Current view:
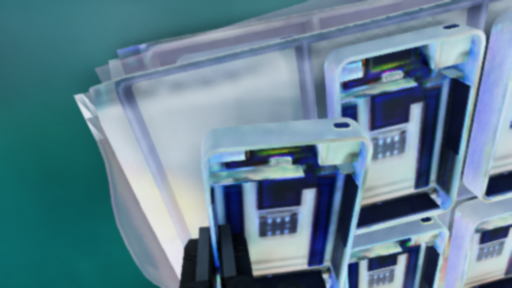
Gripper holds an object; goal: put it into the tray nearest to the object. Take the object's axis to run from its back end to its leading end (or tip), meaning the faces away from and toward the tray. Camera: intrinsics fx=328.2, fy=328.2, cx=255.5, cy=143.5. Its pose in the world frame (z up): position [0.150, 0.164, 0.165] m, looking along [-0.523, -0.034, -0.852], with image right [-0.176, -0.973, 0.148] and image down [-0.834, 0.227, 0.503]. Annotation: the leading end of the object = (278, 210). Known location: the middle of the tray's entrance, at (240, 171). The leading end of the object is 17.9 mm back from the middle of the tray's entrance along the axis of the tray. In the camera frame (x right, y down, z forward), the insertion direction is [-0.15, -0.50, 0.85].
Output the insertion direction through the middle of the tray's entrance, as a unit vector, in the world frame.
[0.00, 0.00, -1.00]
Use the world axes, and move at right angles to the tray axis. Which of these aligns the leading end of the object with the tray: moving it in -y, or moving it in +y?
+y
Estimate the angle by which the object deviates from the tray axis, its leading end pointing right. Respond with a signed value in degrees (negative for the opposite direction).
1
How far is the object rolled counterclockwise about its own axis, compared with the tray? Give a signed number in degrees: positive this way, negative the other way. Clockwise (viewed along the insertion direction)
-9
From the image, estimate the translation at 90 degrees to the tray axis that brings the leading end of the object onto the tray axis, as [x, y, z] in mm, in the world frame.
[16.9, 14.5, 0.0]
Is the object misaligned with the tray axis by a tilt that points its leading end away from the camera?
No
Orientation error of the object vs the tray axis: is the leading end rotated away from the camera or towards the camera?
Towards
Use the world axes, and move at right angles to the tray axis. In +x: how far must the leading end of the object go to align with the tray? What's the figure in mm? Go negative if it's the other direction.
17
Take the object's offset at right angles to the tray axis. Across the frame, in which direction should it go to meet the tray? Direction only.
left
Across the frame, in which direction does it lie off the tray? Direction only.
right
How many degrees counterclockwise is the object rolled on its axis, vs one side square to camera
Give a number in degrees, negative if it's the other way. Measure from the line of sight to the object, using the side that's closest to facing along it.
-12
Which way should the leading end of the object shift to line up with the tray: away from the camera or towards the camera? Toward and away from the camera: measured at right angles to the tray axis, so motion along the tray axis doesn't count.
Towards
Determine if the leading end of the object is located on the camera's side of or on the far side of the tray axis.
Far side
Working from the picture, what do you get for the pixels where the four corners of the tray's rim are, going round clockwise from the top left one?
(120, 84), (302, 43), (322, 230), (195, 261)
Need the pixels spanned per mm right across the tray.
1.9
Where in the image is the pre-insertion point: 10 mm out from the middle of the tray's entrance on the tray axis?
(242, 182)
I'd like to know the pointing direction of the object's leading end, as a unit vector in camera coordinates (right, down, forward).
[-0.13, -0.54, 0.83]
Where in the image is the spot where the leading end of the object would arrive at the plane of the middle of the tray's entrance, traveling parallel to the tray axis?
(271, 189)
